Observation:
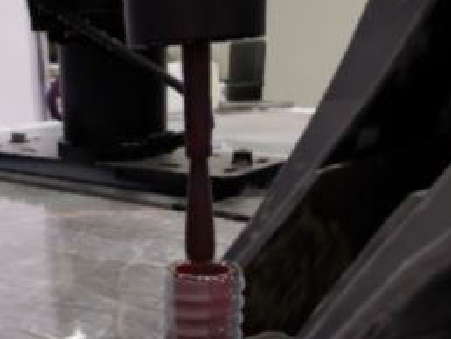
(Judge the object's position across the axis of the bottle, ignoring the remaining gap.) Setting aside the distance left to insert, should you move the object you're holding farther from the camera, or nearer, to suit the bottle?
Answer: Farther

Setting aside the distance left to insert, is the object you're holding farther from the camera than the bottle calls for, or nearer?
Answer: Nearer

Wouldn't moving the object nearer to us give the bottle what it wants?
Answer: No

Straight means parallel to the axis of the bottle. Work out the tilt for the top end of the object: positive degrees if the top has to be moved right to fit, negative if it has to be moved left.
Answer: +3.5°

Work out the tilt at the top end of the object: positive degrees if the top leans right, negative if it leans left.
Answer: -3.5°

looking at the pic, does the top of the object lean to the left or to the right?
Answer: left
